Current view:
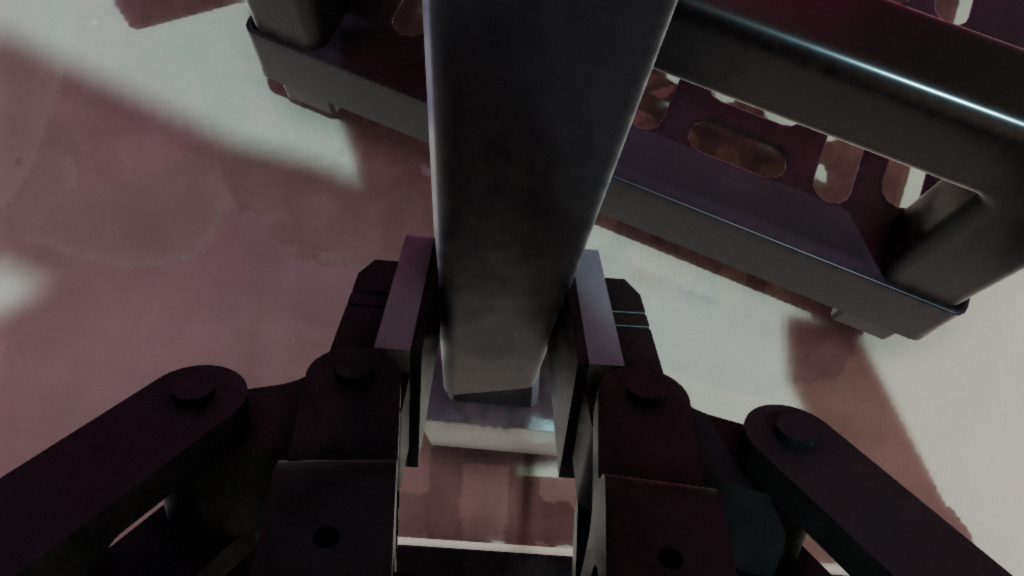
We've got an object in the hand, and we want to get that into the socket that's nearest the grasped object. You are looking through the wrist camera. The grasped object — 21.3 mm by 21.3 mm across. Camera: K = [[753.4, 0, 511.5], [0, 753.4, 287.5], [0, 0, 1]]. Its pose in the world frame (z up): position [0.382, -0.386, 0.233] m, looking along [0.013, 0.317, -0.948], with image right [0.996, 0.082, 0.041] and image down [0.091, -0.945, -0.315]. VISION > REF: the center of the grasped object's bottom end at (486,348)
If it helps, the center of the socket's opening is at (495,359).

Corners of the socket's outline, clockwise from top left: (455,312), (543,320), (537,408), (446,400)
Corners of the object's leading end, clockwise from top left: (437,309), (525,302), (536,387), (444,396)
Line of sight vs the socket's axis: 13 degrees
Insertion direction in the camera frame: [-0.04, 0.31, 0.95]
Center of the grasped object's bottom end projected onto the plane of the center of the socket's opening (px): (485,357)
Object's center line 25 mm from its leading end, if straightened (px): (487,318)
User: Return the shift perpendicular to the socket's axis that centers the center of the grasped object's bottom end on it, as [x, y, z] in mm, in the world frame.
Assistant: [2.5, -0.2, 0.0]
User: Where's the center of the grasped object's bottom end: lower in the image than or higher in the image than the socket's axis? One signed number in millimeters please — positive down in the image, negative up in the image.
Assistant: -0.4
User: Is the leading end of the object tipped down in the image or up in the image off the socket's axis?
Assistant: Down
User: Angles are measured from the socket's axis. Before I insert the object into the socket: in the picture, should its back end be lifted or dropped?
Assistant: Dropped
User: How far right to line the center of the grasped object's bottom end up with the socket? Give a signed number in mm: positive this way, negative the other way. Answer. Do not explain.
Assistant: 2.5
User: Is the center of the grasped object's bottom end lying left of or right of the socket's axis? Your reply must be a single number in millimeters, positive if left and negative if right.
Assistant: 2.5
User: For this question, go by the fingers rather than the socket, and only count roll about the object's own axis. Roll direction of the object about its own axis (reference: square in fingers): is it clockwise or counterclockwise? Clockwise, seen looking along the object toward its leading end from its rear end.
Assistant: Counterclockwise
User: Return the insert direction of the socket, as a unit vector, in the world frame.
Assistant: [0.00, 0.00, -1.00]
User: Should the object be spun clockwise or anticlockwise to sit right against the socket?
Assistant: clockwise
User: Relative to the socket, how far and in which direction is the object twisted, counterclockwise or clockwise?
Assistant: It's twisted 11° counterclockwise.
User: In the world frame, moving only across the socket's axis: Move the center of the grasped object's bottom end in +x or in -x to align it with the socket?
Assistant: +x
